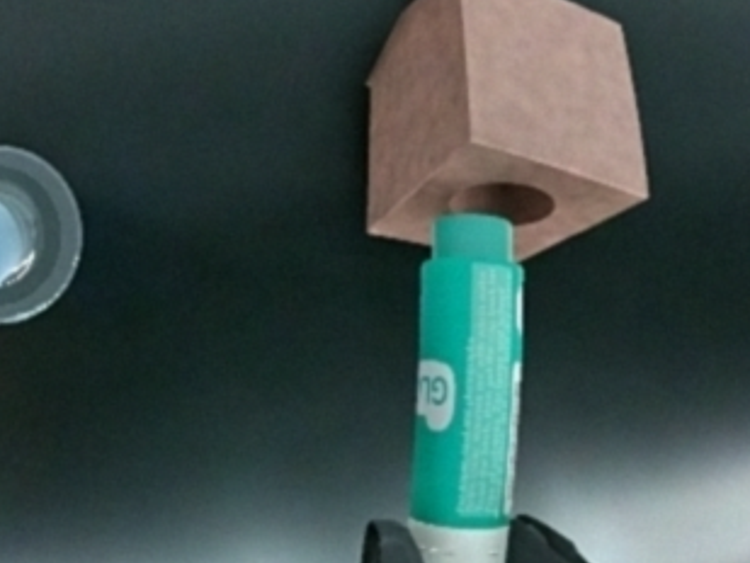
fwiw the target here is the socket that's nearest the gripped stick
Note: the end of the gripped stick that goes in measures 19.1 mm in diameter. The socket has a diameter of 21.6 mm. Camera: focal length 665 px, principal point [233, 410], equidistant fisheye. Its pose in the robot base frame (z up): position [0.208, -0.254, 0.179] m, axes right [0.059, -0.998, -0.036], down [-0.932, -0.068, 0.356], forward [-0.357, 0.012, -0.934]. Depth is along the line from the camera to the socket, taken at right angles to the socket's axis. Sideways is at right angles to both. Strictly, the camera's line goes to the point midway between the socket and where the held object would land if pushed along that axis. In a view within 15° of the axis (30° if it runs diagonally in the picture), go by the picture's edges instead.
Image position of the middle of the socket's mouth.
[502, 205]
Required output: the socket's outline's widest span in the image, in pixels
106 px
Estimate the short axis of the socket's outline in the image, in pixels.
44 px
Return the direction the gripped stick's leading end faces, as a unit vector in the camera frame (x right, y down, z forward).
[0.05, -1.00, -0.04]
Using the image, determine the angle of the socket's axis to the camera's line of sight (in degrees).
66°
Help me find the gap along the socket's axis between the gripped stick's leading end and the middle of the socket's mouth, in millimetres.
6.4 mm
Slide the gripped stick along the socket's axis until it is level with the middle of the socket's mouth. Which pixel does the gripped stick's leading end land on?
[471, 194]
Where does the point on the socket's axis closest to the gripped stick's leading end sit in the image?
[503, 235]
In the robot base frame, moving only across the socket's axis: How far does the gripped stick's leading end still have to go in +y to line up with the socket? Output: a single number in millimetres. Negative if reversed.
-7.6
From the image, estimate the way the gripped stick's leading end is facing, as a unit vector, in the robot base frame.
[0.95, 0.02, -0.32]
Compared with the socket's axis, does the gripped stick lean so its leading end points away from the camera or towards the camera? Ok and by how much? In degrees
towards, 8°
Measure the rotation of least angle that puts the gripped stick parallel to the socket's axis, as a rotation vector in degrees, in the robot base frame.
[-1, 7, -2]
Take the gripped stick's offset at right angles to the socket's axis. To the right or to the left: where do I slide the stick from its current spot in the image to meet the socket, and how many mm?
To the right, 6.1 mm
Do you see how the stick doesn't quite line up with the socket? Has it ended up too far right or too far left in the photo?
It's ended up too far left.
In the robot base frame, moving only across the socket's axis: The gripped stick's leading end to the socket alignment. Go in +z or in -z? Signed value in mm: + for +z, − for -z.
-2.5
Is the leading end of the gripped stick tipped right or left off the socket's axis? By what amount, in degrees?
0°
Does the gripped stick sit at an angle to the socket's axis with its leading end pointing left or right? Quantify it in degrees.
0°
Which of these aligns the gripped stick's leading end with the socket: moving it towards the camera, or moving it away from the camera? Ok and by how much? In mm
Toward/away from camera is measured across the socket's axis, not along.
away, 5.4 mm
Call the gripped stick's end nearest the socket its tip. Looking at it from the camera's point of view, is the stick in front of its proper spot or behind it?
front
